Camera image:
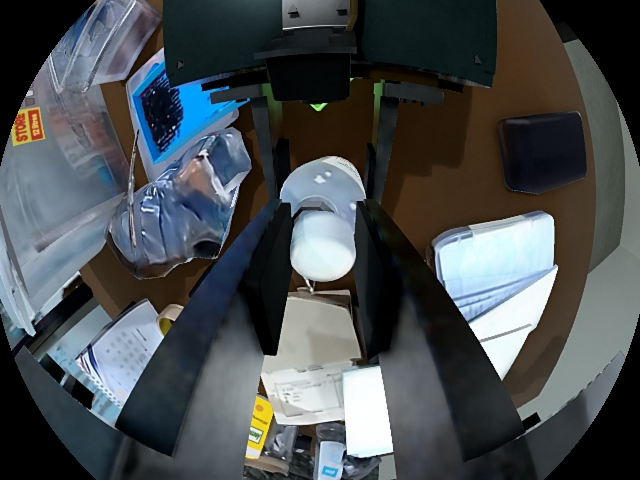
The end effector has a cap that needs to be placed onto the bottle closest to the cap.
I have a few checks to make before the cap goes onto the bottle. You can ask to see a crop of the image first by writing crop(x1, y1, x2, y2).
crop(270, 180, 380, 290)
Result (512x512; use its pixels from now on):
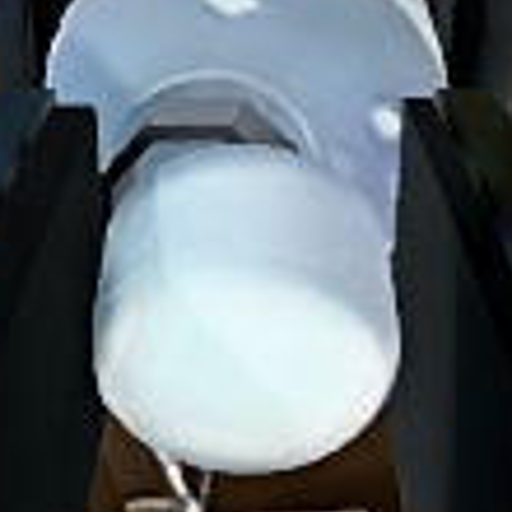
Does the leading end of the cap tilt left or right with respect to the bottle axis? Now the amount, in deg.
11 degrees left
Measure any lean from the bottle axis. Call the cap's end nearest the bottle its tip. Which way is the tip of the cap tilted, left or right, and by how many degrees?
Left, 11 degrees
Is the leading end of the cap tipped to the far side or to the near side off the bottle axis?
Near side
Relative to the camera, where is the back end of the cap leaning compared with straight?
Away from the camera
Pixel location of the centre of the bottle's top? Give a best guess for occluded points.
(193, 222)
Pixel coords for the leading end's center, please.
(245, 263)
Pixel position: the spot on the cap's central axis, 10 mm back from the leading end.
(244, 354)
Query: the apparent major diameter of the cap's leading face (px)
283
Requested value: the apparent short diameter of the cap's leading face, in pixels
218
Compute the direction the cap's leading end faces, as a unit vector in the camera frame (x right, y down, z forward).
[0.02, -0.65, 0.76]
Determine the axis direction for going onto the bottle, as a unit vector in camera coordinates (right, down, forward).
[0.12, -0.40, 0.91]
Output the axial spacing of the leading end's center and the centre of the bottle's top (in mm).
4
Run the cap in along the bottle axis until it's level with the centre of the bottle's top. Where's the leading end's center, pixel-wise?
(251, 244)
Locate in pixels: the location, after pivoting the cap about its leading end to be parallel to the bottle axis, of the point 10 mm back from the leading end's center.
(229, 319)
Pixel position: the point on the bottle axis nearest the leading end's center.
(184, 240)
